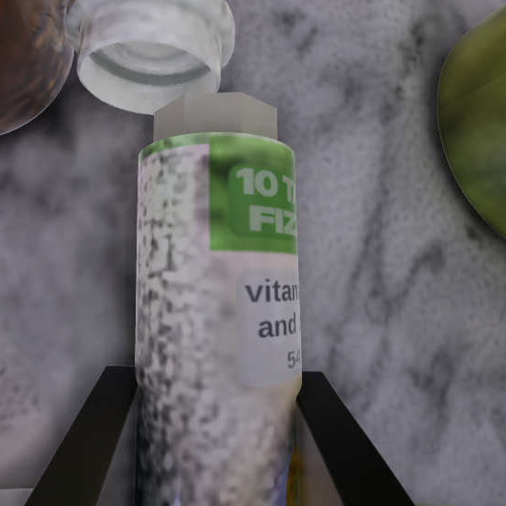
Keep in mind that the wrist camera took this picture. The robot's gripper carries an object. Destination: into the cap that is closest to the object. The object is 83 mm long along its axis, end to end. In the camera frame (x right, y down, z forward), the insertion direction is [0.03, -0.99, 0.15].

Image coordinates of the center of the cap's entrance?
(150, 83)

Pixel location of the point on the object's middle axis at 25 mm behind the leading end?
(215, 249)

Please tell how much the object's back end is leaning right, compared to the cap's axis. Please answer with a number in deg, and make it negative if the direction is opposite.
1

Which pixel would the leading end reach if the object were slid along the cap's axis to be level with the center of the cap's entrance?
(216, 79)

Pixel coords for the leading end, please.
(215, 119)

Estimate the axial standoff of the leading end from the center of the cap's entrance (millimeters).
8

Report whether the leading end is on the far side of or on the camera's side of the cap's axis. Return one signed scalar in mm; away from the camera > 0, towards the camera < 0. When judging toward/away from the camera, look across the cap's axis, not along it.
-3

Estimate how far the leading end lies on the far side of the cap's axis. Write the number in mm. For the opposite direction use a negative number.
-3

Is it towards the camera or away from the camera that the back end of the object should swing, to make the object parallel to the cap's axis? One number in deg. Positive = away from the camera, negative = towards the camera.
-1

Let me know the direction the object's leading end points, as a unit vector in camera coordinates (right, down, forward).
[0.01, -0.99, 0.13]

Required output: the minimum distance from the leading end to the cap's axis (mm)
14
